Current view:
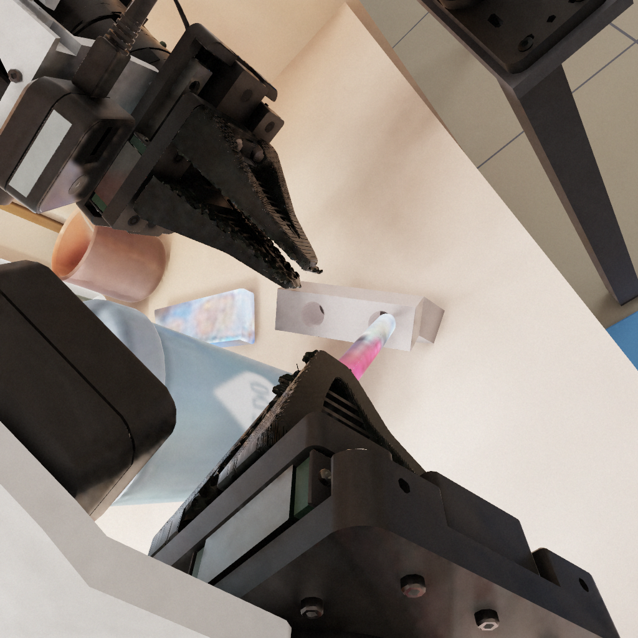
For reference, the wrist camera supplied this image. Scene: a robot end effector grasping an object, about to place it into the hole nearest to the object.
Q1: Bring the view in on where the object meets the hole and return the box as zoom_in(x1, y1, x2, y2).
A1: zoom_in(350, 260, 450, 360)
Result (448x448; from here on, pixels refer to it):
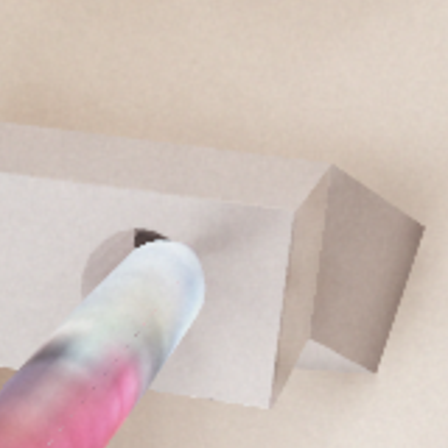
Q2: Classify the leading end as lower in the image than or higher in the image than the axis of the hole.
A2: higher
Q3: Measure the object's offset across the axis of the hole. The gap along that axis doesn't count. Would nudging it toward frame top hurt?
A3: Yes
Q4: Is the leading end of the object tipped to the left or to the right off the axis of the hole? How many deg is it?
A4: right, 3°
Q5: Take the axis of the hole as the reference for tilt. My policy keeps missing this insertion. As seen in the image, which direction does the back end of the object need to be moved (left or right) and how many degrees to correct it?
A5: Right, 3 degrees
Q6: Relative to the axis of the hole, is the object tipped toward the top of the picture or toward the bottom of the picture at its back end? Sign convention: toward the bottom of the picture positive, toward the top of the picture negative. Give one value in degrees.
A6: 6
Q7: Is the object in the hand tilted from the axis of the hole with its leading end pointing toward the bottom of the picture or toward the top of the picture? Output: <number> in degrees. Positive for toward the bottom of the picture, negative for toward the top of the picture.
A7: -6
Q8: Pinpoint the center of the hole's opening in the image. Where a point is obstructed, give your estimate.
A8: (137,289)
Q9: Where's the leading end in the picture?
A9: (183,259)
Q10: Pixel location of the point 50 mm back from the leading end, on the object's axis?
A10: (71,396)
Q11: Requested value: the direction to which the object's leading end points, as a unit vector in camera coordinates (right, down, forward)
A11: [0.36, -0.28, 0.89]
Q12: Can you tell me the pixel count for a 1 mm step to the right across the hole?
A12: 8.0
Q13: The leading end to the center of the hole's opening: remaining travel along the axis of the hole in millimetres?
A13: 4.0 mm
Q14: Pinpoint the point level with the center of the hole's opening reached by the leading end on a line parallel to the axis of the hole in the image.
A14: (189,254)
